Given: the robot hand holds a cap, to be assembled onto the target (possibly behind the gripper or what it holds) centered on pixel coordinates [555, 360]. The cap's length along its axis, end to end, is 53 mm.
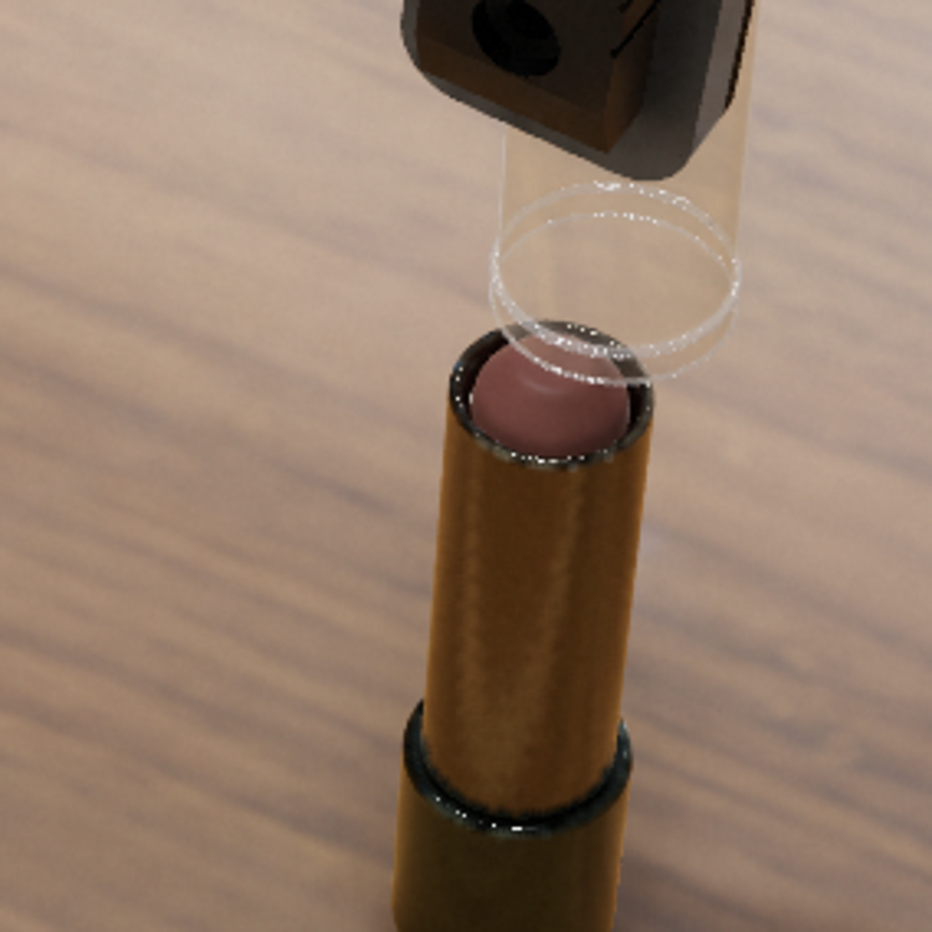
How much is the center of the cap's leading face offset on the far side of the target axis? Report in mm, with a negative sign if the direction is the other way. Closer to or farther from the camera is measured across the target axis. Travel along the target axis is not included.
5.1

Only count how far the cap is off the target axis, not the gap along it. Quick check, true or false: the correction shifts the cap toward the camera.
True

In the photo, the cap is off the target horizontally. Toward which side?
The right side

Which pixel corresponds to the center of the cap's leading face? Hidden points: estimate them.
(613, 299)

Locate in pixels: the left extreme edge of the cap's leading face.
(489, 288)

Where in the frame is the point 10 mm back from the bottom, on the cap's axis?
(621, 197)

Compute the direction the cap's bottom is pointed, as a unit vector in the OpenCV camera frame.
[-0.06, 0.71, 0.71]

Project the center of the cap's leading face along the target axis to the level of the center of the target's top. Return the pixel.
(611, 316)

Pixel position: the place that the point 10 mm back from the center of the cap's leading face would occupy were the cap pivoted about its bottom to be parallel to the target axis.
(624, 198)
